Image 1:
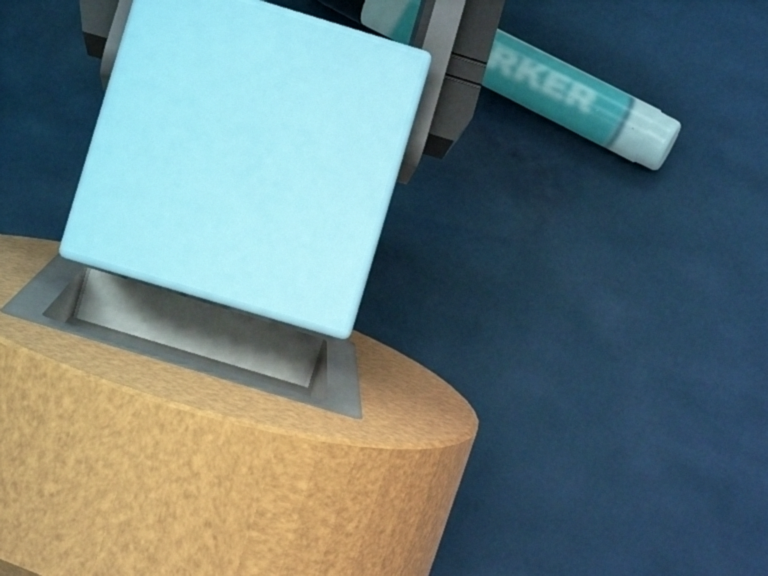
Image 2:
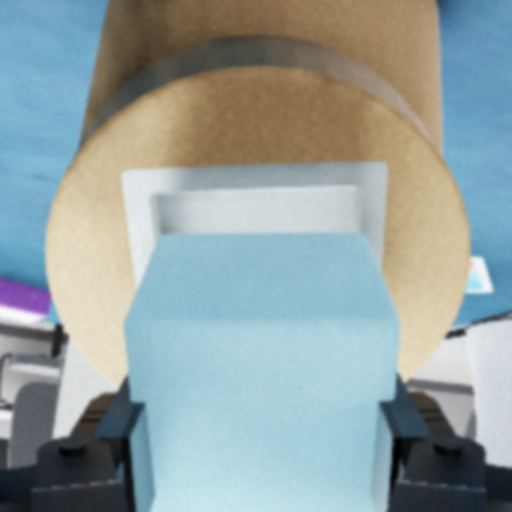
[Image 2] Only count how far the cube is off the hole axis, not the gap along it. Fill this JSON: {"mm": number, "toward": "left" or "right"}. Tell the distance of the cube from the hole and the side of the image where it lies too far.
{"mm": 0.8, "toward": "right"}
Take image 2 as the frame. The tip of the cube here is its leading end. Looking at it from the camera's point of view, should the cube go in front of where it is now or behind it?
front
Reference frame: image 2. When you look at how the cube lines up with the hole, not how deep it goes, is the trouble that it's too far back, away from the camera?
Yes
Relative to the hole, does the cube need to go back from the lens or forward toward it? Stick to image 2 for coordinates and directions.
Forward toward the lens, 8.9 mm.
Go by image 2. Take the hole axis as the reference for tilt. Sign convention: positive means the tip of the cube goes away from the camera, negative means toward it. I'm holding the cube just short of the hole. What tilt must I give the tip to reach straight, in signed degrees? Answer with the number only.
-10
